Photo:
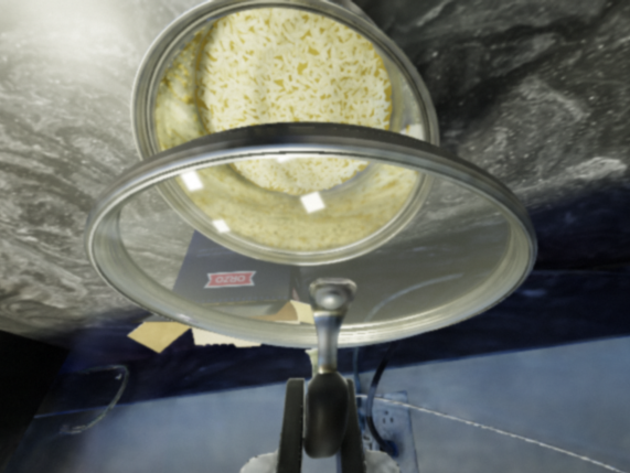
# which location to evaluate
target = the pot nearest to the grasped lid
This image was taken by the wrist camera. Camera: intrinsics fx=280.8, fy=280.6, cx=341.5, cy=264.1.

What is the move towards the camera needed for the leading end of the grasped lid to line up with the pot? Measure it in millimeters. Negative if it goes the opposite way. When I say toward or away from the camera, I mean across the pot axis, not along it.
-3.2

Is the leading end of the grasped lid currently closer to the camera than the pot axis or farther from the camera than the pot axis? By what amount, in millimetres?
closer, 3.2 mm

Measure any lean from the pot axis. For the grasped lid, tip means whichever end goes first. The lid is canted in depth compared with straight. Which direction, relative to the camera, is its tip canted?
Toward the camera

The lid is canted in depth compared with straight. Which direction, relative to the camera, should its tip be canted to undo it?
Away from the camera
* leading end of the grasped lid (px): (322, 275)
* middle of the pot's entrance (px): (295, 182)
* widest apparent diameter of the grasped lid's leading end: 396 px
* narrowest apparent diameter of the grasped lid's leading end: 202 px
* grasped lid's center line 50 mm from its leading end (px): (319, 390)
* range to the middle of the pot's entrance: 18.6 cm
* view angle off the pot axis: 37.9°
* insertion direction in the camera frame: [-0.03, -0.81, 0.59]
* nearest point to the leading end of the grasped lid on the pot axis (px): (285, 277)
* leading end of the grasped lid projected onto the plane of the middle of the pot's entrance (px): (323, 181)
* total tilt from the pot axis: 8.2°
